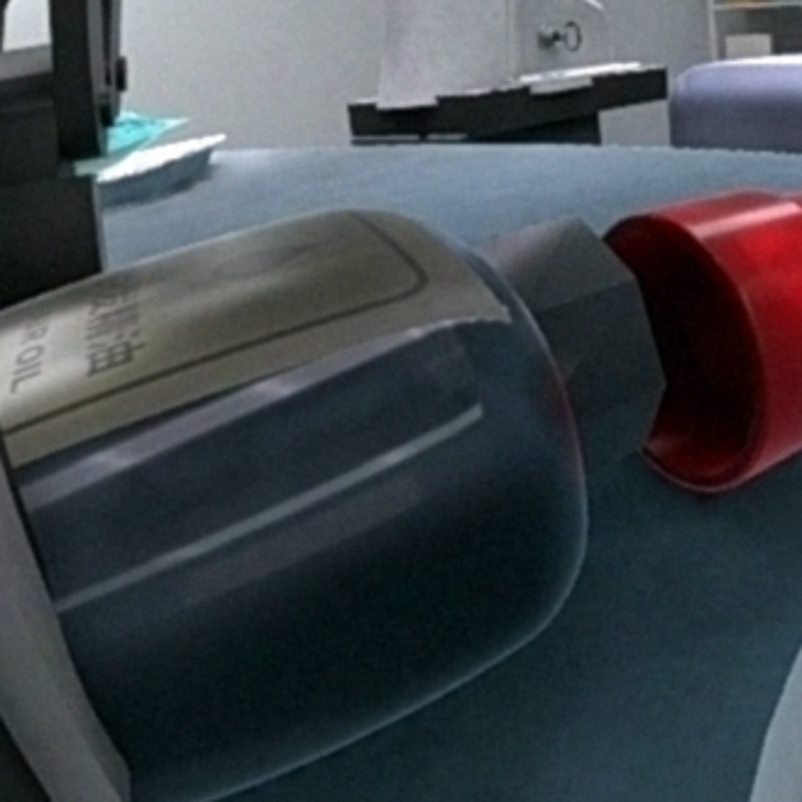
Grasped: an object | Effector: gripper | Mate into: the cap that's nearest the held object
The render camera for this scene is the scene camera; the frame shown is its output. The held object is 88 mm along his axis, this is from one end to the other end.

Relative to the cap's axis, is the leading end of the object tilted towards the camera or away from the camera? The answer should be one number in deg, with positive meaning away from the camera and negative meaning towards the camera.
-2

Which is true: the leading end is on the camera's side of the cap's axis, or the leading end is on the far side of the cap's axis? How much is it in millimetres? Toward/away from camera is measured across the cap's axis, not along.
far side, 1 mm

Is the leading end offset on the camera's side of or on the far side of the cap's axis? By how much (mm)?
far side, 1 mm

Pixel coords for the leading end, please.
x=586, y=332

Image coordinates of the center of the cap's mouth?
x=663, y=357

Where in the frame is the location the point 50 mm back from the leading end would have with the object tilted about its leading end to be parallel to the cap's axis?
x=94, y=489

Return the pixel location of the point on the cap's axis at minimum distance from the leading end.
x=604, y=378

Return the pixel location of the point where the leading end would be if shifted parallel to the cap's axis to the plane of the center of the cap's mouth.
x=645, y=313

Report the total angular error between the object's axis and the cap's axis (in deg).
3°
